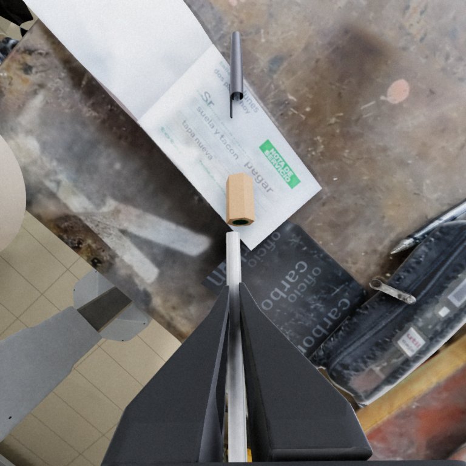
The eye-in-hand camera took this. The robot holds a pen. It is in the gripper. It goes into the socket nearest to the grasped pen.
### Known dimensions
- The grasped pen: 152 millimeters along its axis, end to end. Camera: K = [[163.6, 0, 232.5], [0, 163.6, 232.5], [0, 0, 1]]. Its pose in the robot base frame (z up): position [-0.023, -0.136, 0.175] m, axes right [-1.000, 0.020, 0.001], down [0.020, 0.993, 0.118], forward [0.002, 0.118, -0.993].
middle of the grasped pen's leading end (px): (232, 233)
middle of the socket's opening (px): (240, 222)
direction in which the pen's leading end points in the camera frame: [-0.02, -0.96, 0.27]
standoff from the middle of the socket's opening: 0.0078 m
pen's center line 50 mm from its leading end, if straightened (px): (234, 306)
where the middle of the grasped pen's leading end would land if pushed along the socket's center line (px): (232, 223)
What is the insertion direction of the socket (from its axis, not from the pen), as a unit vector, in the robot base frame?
[0.00, -0.93, -0.37]
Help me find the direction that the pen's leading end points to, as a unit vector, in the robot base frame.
[0.00, -0.93, -0.38]
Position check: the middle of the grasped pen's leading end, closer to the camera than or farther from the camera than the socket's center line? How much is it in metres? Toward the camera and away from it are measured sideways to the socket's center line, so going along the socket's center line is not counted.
Can't tell exactly from this view: somewhere between 0.0010 m closer and 0.0100 m farther. A closer look or another angle would help.
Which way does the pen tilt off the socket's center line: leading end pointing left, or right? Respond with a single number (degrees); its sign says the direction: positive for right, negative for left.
-0.1
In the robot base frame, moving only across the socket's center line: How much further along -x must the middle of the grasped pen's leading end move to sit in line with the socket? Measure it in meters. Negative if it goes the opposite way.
0.0057
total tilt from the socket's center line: 0.3 deg
